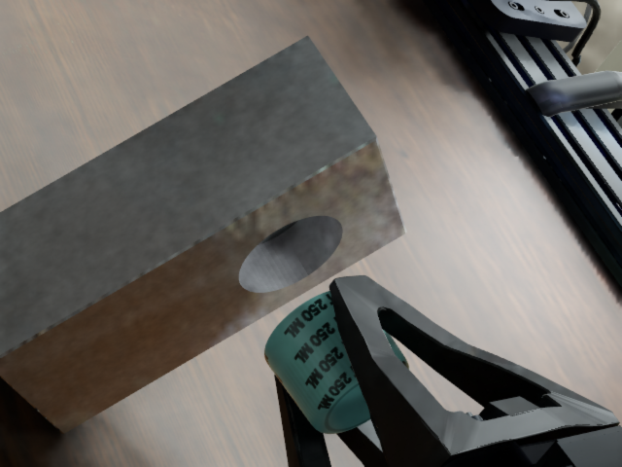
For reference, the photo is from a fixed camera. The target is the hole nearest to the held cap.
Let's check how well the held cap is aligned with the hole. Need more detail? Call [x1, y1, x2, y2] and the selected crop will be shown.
[90, 157, 400, 467]
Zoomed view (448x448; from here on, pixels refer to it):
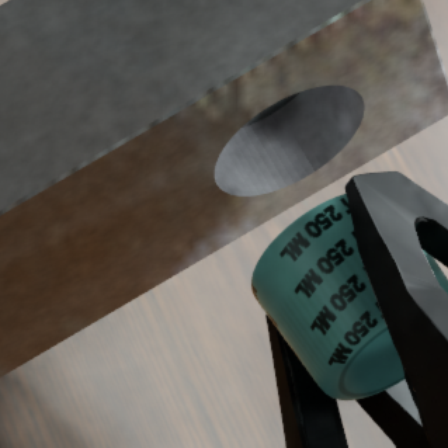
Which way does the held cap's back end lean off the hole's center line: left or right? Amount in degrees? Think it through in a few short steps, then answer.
Leading end at [320, 242]
20 mm back along its center line: [374, 319]
If it were straight, that would be at [369, 323]
The difference has a component of 6.4 px right
At about 5.2 px/mm, that's 6.4 / 5.2 = 1.2 mm
Its back end leans asin(1.2 / 20) = 3° that way, so its leading end points left
Answer: Right, 3 deg
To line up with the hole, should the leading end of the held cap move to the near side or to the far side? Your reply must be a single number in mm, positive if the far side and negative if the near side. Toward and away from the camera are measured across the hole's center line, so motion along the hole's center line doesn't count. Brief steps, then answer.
Leading end at [320, 242], hole at [290, 141]
Gap along the axis ≈ 22.1 mm
Pushed straight in, it lands at [269, 157]
Its miss has a component of 2.9 px to the far side
Scale that way ≈ 2.32 px/mm
Offset = 2.9 / 2.32 = 1.2 mm
Answer: -1.2
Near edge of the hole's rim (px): [269, 106]
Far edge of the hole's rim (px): [309, 174]
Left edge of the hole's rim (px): [217, 185]
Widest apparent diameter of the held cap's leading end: 168 px
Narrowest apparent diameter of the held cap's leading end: 73 px
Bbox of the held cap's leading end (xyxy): [247, 185, 391, 298]
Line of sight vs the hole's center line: 62 deg
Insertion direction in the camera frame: [-0.47, -0.75, 0.47]
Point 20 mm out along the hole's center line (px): [337, 218]
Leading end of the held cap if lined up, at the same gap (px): [342, 226]
